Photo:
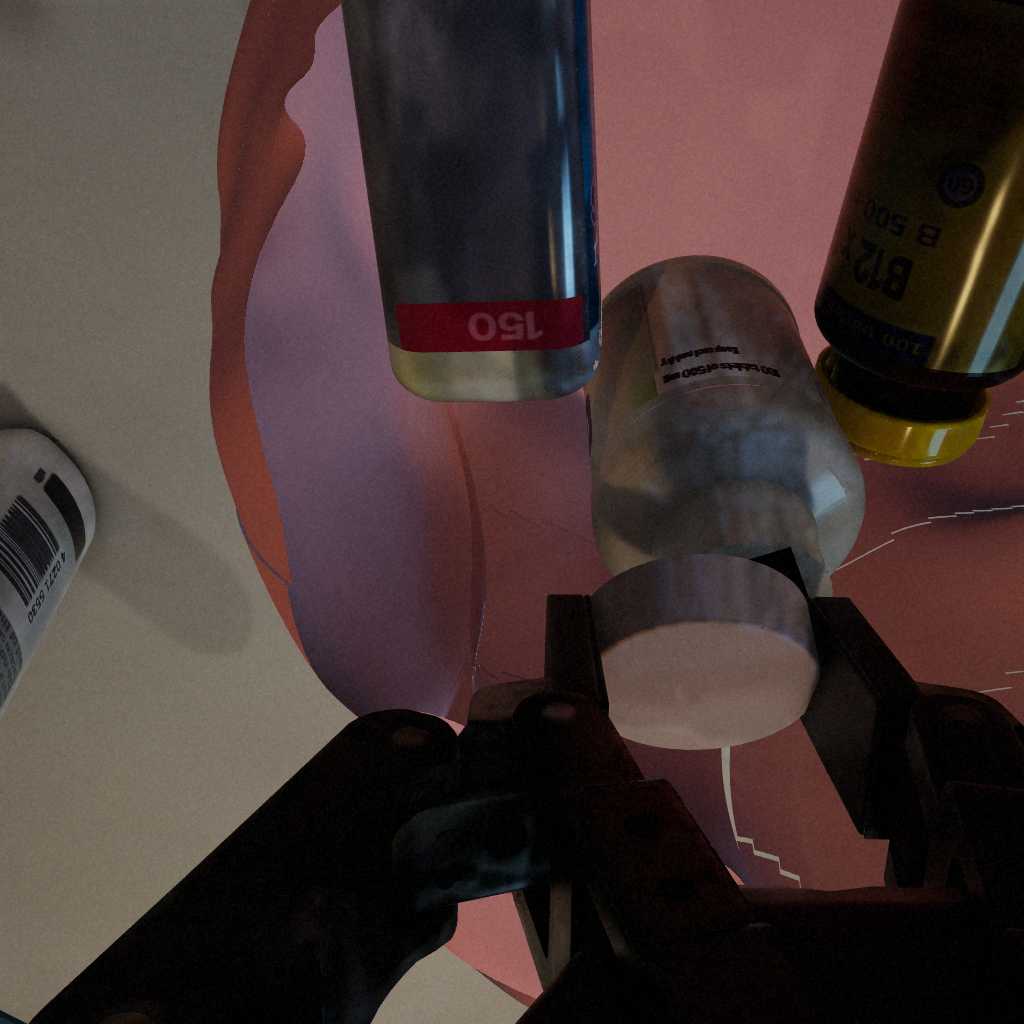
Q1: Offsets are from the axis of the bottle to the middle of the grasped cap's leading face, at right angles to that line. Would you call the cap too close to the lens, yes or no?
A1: Yes
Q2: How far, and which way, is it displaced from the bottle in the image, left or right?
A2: 10.3 mm left
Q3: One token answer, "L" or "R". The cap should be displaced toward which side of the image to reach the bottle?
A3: R
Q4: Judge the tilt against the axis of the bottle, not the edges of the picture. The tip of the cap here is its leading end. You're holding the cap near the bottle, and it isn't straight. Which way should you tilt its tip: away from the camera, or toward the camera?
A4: away
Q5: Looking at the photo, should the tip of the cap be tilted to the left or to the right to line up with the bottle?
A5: To the left.
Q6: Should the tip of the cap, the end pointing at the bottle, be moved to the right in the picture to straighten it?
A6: No
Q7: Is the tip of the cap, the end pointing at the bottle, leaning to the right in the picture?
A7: Yes
